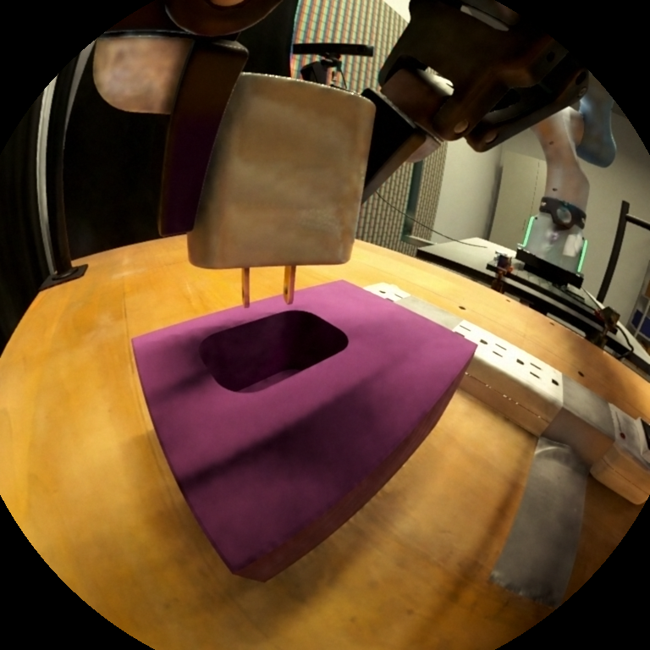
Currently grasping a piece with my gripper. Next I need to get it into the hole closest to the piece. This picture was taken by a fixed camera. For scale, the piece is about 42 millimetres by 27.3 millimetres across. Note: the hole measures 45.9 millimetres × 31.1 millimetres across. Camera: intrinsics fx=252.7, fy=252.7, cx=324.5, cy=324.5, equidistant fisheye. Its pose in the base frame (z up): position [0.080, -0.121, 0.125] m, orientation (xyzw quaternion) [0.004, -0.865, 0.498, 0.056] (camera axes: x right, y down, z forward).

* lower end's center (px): [267, 303]
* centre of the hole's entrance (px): [275, 342]
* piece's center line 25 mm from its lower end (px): [271, 218]
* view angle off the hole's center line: 55.6°
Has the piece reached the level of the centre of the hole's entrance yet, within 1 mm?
no
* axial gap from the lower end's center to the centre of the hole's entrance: 12 mm
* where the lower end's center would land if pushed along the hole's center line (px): [267, 338]
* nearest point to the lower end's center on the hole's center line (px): [275, 307]
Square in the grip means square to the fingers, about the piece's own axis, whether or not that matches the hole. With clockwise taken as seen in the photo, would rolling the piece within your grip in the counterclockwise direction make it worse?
No
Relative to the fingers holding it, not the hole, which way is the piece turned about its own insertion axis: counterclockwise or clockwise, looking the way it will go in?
Clockwise
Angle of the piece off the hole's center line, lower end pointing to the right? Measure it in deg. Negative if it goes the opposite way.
-1.4
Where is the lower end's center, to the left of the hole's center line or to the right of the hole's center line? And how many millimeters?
2 mm left
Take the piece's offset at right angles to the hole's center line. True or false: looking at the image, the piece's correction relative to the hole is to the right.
True
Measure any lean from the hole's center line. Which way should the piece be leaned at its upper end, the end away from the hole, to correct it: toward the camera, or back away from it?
Back away from it
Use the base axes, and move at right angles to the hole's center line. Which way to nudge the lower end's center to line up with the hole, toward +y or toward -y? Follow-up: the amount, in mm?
2 mm +y
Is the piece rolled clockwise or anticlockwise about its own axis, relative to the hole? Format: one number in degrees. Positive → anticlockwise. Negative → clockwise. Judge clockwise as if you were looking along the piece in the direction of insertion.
-19.9
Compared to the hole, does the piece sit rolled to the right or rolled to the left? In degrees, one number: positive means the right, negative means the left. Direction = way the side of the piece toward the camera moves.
-19.9
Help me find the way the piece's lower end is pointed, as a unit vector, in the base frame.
[0.03, -0.03, -1.00]
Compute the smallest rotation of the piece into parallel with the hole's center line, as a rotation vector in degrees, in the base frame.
[2, 2, 0]
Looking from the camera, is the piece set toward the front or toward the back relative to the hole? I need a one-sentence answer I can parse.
It is set toward the back.
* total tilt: 2.3°
